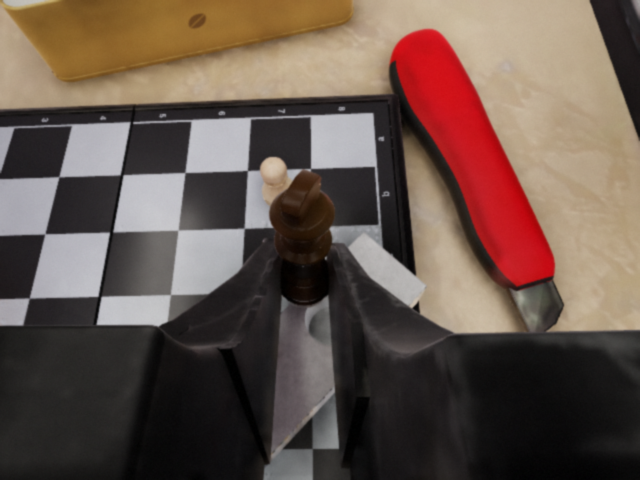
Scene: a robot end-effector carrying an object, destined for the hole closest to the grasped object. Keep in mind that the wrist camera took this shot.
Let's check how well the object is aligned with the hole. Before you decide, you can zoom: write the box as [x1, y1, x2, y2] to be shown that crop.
[170, 100, 430, 360]
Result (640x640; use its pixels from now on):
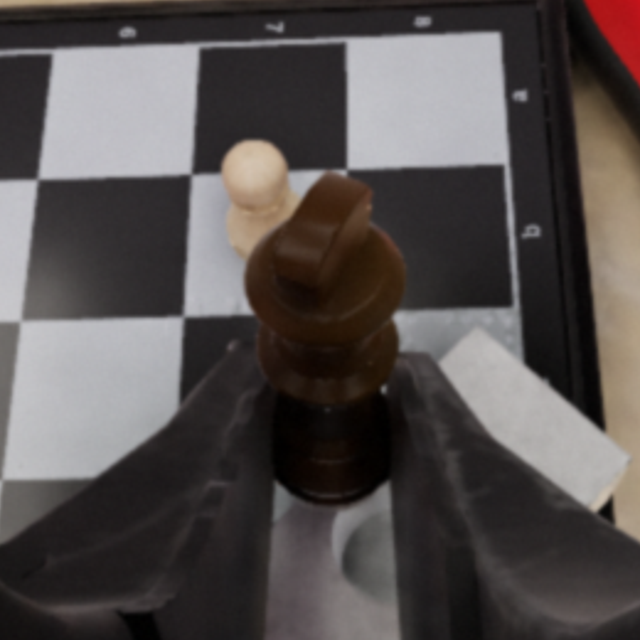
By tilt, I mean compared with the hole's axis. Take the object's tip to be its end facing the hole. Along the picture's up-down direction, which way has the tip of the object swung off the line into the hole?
Downward
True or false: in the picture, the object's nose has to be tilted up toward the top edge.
True
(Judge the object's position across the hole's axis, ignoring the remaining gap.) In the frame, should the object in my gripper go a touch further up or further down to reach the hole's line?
down
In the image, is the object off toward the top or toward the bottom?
Top
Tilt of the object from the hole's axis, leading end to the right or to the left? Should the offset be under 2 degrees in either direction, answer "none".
left
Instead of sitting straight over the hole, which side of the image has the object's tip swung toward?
Left
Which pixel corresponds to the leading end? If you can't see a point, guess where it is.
(332, 455)
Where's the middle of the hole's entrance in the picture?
(397, 537)
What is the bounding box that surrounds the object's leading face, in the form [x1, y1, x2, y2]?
[269, 399, 395, 515]
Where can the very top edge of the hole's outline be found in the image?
(396, 473)
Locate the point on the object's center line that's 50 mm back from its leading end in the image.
(323, 241)
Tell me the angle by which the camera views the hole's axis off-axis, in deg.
12.4 degrees
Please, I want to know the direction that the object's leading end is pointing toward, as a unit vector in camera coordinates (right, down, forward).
[-0.01, 0.51, 0.86]
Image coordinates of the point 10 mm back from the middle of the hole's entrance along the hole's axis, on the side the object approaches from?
(395, 522)
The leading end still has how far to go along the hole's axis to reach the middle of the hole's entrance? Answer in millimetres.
Can't tell exactly from nearly end-on: about 11 to 29 mm. A look from the side would settle it.
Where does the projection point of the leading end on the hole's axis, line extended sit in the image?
(395, 510)
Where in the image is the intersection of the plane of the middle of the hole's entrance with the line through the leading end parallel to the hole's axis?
(340, 487)
